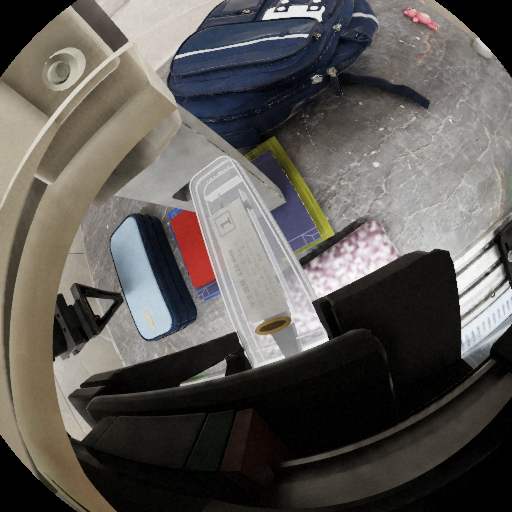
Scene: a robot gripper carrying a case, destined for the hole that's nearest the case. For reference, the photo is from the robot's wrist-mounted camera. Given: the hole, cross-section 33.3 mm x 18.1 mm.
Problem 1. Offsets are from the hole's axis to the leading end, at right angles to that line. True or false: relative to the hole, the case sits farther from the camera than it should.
False
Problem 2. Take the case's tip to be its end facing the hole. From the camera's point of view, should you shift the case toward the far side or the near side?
The far side
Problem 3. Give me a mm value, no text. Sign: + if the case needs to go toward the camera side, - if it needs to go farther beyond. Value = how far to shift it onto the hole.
-13
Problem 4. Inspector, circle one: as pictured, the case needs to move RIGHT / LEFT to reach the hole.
Left
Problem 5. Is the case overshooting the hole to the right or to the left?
right
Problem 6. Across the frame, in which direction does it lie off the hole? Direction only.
right
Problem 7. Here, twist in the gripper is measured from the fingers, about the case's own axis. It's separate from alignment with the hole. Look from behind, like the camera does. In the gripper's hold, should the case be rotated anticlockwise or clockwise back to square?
It should be rotated clockwise by 10 degrees.
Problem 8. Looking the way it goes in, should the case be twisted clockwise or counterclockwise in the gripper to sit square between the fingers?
It should be twisted clockwise in the gripper.
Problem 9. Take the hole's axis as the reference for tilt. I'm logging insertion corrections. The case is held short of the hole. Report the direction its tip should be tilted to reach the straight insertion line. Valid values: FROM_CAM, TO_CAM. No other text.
TO_CAM
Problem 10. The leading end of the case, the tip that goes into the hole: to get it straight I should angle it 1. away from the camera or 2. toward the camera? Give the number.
2
